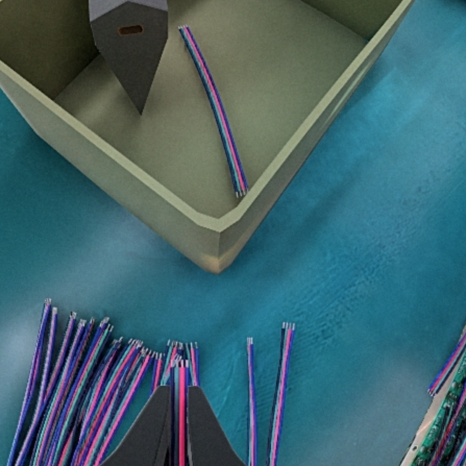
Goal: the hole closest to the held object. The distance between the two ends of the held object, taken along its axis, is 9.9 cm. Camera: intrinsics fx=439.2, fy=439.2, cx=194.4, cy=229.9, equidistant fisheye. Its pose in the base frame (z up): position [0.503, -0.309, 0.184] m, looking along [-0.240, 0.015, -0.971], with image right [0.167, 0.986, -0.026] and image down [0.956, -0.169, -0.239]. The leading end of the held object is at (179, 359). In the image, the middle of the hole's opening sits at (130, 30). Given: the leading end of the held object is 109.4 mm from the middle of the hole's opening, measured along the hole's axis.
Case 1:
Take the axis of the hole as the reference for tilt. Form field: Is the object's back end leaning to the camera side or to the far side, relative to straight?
The back end leans 11° to the camera side.
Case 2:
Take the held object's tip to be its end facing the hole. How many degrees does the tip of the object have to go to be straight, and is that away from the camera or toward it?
11°, toward the camera
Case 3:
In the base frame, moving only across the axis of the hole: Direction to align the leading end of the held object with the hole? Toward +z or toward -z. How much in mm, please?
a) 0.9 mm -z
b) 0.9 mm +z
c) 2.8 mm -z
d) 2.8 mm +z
c
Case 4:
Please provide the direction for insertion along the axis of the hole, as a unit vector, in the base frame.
[-1.00, 0.00, 0.00]
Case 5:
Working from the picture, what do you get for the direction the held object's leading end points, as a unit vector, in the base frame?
[-0.96, 0.18, -0.20]
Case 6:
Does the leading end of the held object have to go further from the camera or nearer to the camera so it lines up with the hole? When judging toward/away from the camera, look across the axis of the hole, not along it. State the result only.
further
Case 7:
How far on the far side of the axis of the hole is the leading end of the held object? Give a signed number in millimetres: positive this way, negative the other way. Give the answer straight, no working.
-2.8
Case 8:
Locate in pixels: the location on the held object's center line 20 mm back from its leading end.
(177, 435)
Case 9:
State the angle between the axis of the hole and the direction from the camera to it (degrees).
49°
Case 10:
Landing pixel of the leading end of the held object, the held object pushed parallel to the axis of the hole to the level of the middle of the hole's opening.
(130, 24)
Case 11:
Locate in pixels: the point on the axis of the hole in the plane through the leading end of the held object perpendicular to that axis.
(179, 359)
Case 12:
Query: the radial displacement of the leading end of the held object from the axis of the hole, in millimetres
2.8 mm
